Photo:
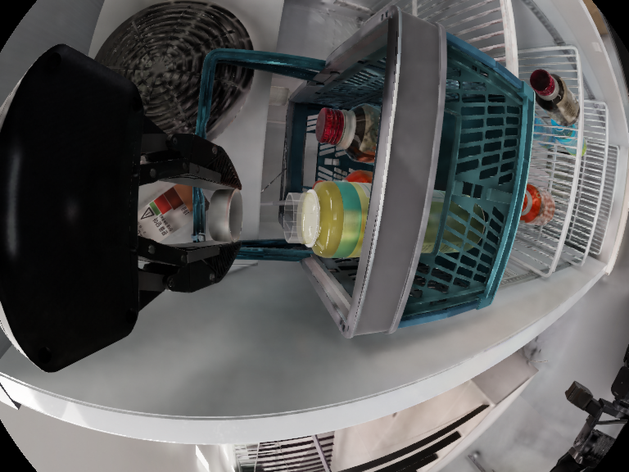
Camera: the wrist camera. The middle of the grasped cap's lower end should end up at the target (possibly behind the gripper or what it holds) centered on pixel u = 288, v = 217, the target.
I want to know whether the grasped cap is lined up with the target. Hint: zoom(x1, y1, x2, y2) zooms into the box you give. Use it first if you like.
zoom(190, 170, 310, 290)
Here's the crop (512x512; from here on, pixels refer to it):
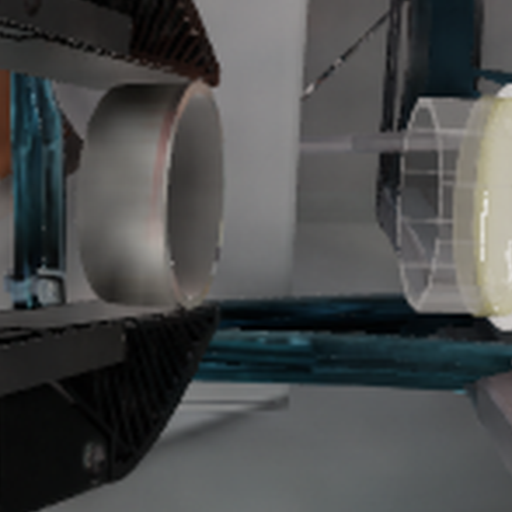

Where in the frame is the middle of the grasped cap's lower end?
x=197, y=195

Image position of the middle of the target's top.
x=417, y=204

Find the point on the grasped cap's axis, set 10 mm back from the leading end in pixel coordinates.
x=143, y=194

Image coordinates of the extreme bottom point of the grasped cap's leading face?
x=195, y=311

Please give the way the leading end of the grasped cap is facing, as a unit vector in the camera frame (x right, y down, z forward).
[1.00, 0.04, 0.04]

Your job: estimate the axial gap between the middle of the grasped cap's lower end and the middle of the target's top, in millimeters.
34

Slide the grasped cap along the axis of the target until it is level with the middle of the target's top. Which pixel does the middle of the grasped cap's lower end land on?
x=391, y=200

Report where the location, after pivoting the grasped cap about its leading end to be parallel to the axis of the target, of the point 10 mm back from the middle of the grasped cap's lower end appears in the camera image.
x=140, y=194

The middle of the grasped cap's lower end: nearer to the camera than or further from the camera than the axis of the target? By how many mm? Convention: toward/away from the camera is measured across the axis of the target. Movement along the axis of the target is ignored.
Can't tell exactly from this view: somewhere between 16 mm further and 28 mm further. A closer look or another angle would help.

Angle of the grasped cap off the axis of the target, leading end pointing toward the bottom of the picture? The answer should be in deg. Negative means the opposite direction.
0

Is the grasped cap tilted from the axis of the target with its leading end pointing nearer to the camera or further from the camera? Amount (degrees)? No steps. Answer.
16° nearer

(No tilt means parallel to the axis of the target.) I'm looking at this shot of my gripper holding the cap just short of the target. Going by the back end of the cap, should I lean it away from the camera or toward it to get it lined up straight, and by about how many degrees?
Toward the camera, 16°

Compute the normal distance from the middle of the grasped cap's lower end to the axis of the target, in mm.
23
